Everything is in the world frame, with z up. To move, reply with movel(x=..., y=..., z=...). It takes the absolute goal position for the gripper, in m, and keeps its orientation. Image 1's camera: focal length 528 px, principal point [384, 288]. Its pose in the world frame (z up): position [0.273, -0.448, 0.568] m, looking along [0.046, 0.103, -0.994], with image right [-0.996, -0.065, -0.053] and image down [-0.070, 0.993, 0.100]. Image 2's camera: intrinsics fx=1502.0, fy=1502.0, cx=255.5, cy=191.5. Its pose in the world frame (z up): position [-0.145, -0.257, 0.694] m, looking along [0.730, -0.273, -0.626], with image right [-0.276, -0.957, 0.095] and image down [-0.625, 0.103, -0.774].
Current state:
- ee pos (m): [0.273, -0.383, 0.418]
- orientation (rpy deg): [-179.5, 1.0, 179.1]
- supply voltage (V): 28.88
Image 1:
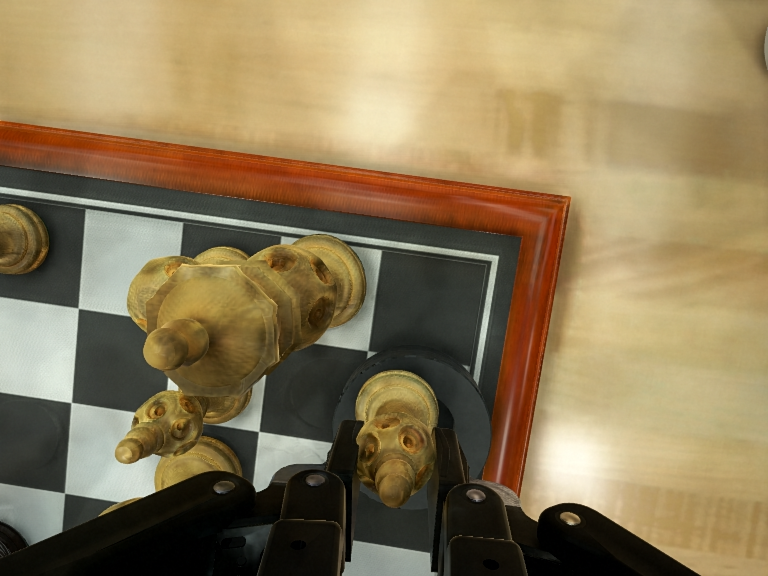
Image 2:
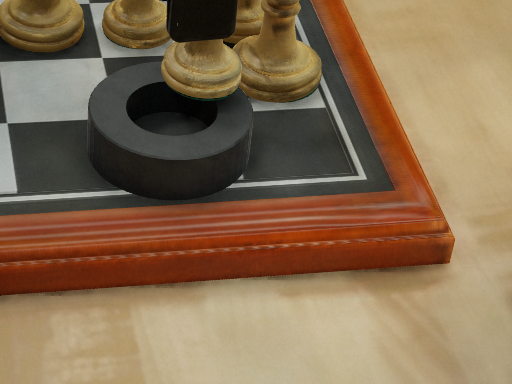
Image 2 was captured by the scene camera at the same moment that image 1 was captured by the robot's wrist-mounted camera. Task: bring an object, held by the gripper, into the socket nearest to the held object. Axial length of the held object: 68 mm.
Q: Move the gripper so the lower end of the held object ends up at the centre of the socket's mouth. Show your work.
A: Now at [0.273, -0.383, 0.418]
Move by [-0.006, 0.012, -0.008]
x: 0.273 - 0.006 = 0.267
y: -0.383 + 0.012 = -0.371
z: 0.418 - 0.008 = 0.410
So: movel(x=0.267, y=-0.371, z=0.410)

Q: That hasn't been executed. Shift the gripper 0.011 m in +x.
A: movel(x=0.284, y=-0.383, z=0.418)
